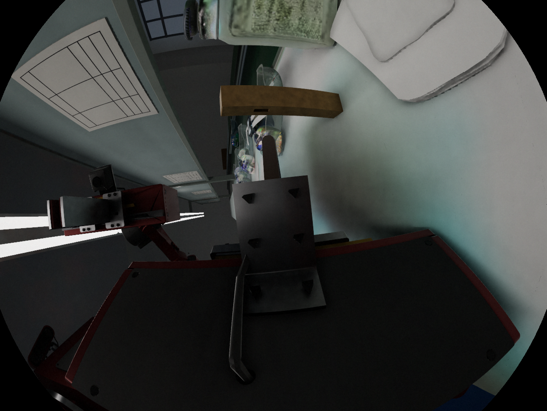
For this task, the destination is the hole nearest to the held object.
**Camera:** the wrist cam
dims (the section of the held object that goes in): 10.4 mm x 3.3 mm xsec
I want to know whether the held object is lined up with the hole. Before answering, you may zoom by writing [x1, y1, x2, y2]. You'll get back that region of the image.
[200, 90, 310, 200]
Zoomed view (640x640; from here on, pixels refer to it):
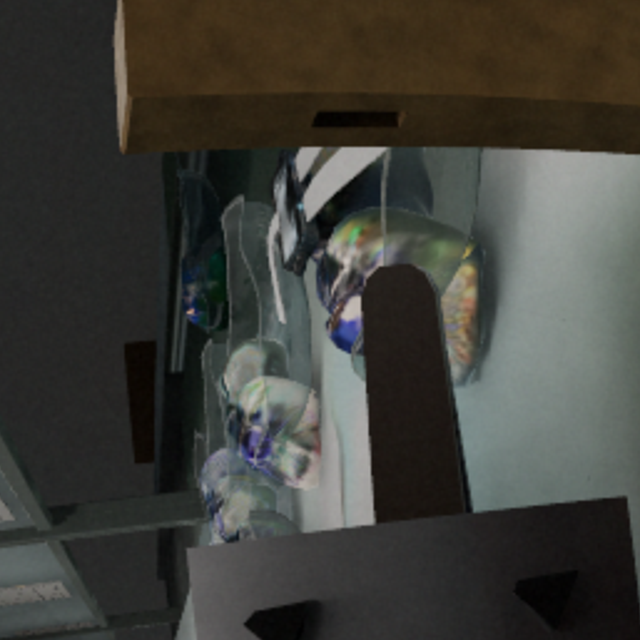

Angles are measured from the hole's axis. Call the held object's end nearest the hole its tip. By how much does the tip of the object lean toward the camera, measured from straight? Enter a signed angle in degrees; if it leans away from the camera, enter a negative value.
17°

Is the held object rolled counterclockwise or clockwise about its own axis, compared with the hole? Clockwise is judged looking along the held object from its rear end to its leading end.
Counterclockwise

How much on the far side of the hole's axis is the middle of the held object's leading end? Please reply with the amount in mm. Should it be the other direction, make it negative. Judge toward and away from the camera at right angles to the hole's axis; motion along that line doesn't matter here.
8
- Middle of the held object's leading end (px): (397, 264)
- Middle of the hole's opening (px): (359, 119)
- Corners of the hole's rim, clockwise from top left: (317, 111), (408, 111), (398, 127), (310, 127)
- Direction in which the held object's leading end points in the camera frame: [-0.11, -0.95, -0.29]
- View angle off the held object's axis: 87°
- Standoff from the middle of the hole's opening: 18 mm
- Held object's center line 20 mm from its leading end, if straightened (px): (417, 413)
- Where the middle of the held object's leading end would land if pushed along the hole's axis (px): (380, 144)
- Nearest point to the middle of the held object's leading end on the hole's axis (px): (376, 244)
